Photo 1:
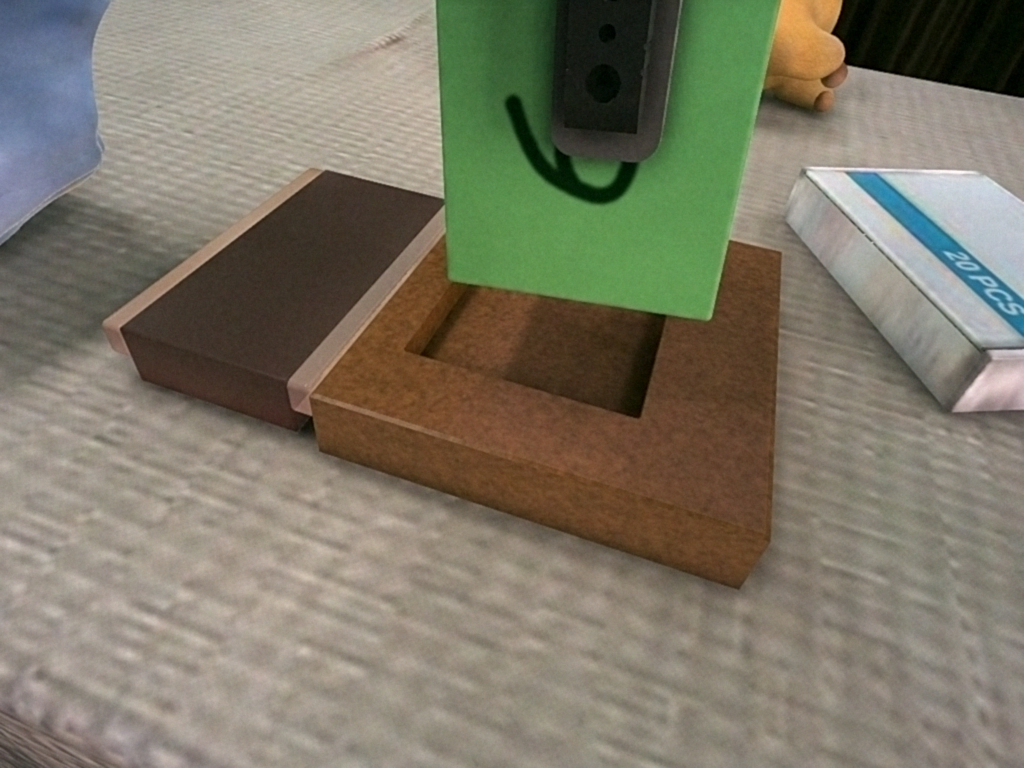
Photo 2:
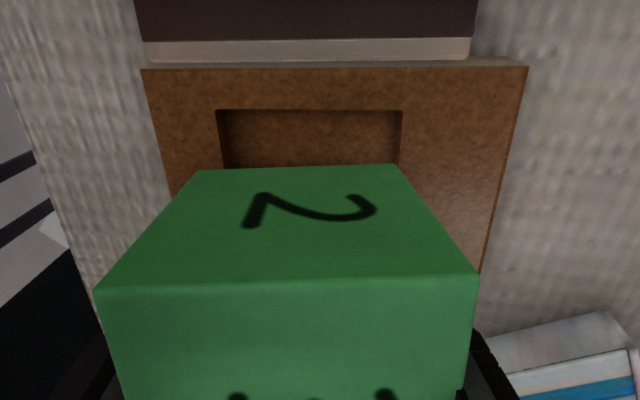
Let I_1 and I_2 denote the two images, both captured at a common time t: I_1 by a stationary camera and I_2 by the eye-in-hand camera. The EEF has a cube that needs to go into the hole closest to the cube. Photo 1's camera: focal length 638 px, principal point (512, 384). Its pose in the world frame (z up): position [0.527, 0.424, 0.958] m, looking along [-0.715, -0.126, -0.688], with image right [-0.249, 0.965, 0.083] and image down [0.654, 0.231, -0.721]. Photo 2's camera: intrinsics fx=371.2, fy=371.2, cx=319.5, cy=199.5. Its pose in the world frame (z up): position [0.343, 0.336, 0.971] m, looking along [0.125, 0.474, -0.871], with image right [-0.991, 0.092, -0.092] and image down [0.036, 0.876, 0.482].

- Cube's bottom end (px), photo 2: (301, 251)
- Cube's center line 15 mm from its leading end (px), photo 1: (603, 198)
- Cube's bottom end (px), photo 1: (598, 250)
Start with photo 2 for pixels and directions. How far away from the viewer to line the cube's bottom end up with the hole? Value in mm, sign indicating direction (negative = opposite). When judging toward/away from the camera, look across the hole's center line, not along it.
-10.4
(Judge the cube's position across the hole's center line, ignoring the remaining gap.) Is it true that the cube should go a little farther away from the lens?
No
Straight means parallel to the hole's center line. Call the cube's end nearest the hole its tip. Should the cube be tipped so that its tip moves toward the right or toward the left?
Its tip should move toward the right.
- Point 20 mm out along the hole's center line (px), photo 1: (560, 259)
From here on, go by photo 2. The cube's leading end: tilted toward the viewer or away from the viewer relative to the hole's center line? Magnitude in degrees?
8° away
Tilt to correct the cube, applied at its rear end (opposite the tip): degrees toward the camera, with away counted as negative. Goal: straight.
-8°
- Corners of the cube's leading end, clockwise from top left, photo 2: (196, 169), (396, 162), (387, 320), (221, 327)
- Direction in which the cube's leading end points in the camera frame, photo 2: [-0.03, -0.38, 0.92]
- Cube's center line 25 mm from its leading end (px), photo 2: (300, 294)
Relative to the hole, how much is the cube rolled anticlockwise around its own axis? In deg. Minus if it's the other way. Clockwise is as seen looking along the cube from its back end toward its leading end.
0
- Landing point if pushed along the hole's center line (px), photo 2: (309, 215)
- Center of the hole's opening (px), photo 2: (310, 193)
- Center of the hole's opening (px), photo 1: (551, 313)
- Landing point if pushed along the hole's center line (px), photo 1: (583, 323)
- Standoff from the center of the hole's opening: 26.0 mm
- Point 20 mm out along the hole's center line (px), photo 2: (303, 218)
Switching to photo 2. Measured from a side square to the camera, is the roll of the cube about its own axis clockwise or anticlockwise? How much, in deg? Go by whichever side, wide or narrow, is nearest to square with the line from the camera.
4° anticlockwise
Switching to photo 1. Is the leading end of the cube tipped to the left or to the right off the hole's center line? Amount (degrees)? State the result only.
5° right
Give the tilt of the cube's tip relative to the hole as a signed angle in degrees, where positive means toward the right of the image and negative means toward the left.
+5°
